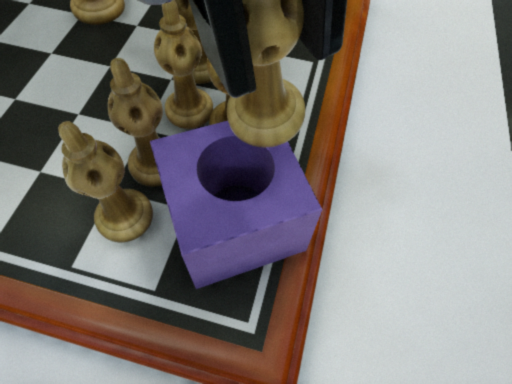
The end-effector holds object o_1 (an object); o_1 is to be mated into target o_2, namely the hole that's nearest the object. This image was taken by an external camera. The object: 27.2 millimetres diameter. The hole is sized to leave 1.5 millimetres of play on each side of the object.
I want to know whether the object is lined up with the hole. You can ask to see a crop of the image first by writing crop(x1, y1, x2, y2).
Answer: crop(100, 0, 400, 300)
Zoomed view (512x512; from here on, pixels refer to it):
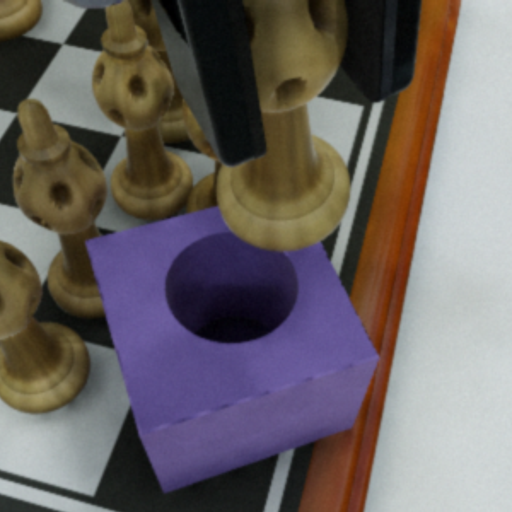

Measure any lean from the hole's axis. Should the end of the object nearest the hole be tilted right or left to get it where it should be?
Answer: left

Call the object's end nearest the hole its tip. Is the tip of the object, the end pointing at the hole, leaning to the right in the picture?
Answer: Yes

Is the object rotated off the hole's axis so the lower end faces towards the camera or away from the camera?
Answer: away

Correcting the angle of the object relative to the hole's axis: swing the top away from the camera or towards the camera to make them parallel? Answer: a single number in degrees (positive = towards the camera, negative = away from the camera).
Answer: -7

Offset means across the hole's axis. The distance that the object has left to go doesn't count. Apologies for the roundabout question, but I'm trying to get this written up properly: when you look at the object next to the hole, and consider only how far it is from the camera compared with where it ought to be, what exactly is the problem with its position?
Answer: It's too far from the camera

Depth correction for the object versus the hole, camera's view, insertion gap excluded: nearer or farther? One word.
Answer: nearer
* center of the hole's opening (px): (231, 284)
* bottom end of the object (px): (283, 197)
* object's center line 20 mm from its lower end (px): (279, 132)
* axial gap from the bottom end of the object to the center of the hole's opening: 19.4 mm
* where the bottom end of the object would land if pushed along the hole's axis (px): (279, 253)
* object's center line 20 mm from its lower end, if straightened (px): (288, 122)
